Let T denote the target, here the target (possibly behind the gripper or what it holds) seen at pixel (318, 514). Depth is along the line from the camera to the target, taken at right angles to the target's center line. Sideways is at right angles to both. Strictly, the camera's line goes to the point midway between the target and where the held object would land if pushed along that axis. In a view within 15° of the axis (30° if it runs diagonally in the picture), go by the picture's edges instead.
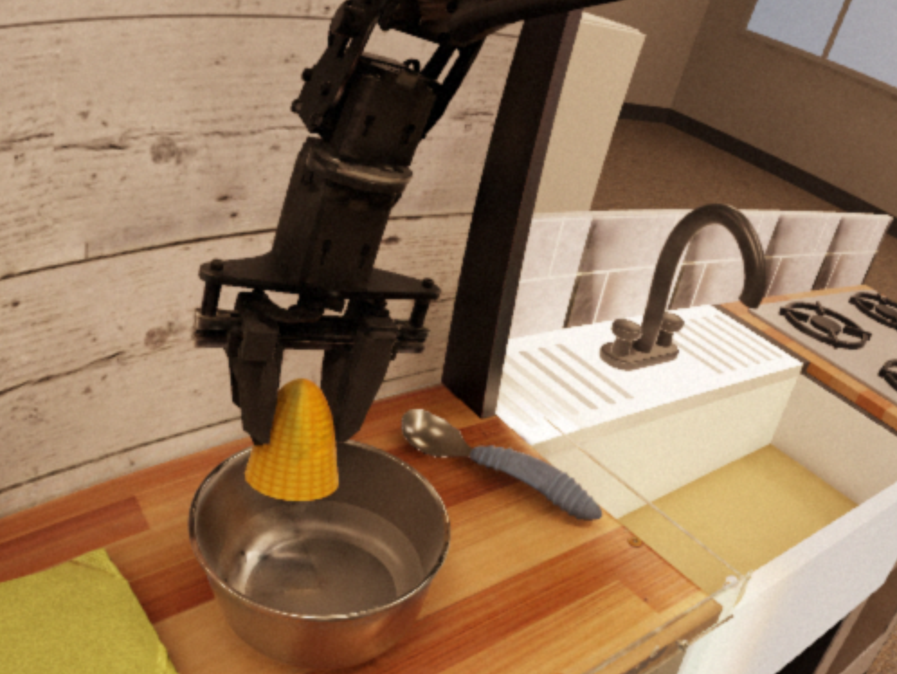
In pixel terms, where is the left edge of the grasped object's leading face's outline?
(244, 472)

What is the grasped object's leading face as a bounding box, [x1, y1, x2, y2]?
[244, 455, 338, 501]

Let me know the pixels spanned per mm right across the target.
2.3

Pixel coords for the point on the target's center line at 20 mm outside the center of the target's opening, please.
(318, 476)

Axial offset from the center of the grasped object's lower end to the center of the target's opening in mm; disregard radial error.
17.8 mm

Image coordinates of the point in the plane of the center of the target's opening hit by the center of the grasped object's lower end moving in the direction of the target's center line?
(292, 511)

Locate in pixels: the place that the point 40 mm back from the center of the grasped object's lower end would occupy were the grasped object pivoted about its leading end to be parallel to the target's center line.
(292, 391)

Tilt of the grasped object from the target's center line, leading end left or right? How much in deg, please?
Left, 5.8°

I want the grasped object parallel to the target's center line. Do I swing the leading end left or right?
Right

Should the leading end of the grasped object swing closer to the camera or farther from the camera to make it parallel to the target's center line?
Farther
